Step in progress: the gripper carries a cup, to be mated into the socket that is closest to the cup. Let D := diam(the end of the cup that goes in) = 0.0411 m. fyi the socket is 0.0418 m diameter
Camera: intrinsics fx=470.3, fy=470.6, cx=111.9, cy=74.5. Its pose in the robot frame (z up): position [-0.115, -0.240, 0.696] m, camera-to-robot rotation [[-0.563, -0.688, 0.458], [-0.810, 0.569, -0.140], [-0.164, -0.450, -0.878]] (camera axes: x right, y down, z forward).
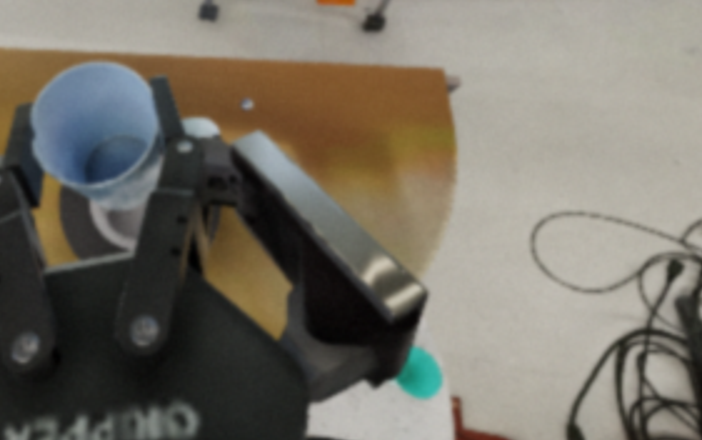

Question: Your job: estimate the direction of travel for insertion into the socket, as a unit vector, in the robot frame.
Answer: [0.00, 0.00, -1.00]
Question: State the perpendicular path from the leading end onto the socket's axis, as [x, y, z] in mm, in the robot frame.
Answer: [-8.1, 0.3, 0.0]
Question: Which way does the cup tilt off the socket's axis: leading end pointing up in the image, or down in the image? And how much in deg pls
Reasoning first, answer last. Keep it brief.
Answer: Leading end at (121, 171)
50 mm back along its center line: (100, 134)
If it were straight, that would be at (102, 136)
The difference has a component of 1.7 px up in the image
At about 2.43 px/mm, that's 1.7 / 2.43 = 0.7 mm
Its back end leans asin(0.7 / 50) = 1° that way, so its leading end points down in the image
=> 1° down
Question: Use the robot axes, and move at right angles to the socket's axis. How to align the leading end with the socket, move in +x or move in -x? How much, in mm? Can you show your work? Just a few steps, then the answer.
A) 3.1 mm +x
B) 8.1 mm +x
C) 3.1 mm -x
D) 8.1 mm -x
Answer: Move right ≈ 4.4 mm, along [-0.57, -0.82, 0.00]
Move down in the image ≈ 6.8 mm, along [-0.82, 0.57, 0.00]
x: 4.4 × -0.57 + 6.8 × -0.82 = -8.1 mm
=> D
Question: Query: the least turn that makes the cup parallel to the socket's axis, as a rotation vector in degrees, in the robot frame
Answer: [0, -1, 0]
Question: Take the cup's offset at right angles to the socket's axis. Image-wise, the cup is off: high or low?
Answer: High
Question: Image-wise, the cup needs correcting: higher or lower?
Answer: Lower
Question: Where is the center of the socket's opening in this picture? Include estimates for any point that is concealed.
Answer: (137, 197)
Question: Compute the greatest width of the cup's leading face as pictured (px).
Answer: 79
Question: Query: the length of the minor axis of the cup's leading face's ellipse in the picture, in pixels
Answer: 75
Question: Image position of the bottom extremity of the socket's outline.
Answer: (138, 239)
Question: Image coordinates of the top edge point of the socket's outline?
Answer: (136, 159)
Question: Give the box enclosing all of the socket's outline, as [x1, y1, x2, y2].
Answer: [99, 159, 177, 239]
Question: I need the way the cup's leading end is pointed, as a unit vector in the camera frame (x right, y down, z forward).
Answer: [0.18, 0.46, 0.87]
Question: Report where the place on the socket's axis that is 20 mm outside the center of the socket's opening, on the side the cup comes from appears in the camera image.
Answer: (132, 188)
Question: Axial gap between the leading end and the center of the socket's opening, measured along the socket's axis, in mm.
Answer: Unclear when looking along the axis: about 20 to 46 mm. A side view would settle it.
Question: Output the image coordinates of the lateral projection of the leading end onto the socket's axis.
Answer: (130, 184)
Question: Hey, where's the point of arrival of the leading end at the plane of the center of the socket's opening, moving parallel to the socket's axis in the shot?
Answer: (129, 185)
